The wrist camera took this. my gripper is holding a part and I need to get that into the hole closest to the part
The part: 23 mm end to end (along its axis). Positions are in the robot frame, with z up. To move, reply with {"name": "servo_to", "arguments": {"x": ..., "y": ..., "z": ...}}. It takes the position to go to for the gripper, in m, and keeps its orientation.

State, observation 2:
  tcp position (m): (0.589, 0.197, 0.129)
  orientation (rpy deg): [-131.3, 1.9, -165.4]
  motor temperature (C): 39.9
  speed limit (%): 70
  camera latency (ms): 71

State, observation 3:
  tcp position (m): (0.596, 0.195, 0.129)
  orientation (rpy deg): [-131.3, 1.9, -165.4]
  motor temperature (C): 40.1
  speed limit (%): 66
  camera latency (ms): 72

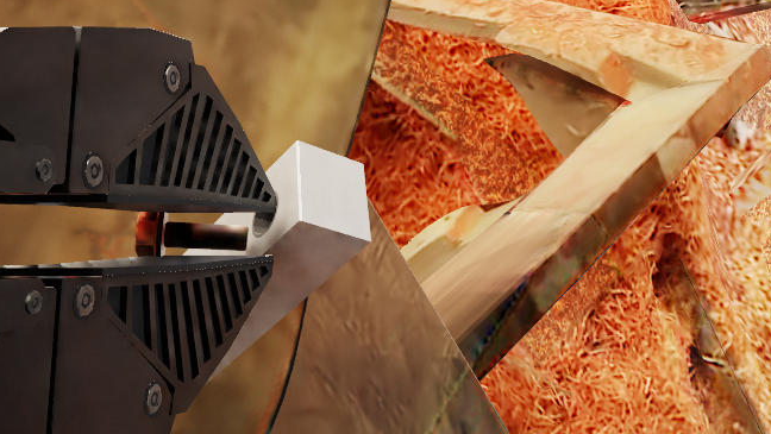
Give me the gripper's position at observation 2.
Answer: (0.589, 0.197, 0.129)
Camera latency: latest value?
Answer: 72 ms
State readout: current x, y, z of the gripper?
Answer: (0.596, 0.195, 0.129)
